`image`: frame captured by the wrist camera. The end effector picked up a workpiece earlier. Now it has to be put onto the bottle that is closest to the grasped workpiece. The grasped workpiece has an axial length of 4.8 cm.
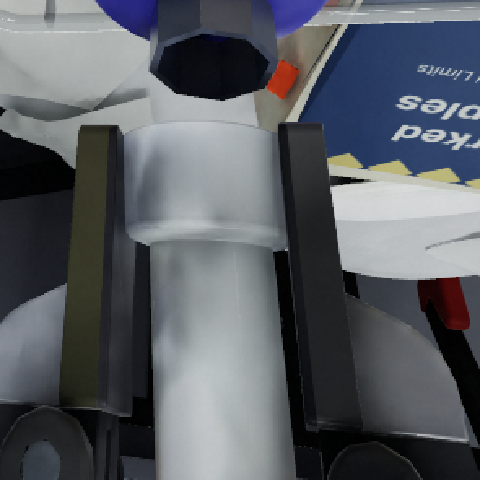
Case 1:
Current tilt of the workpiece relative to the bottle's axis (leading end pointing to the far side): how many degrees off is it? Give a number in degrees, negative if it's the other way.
-13

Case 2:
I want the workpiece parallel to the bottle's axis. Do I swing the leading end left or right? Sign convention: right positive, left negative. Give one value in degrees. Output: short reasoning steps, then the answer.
Leading end at (203, 141)
30 mm back along its center line: (210, 354)
If it were straight, that would be at (208, 346)
The difference has a component of 1.0 px right
At about 7.06 px/mm, that's 1.0 / 7.06 = 0.1 mm
Its tail end leans asin(0.1 / 30) = 0° that way
Answer: 0

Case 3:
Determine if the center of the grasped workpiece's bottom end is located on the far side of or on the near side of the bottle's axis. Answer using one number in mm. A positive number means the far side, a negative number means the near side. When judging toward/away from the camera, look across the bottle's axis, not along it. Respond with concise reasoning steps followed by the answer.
Leading end at (203, 141), bottle at (212, 66)
Gap along the axis ≈ 9.7 mm
Pushed straight on, it lands at (202, 90)
Its miss has a component of 24.4 px to the far side
Scale that way ≈ 3.08 px/mm
Offset = 24.4 / 3.08 = 7.9 mm
Answer: 7.9

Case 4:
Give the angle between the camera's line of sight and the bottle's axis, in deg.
57°
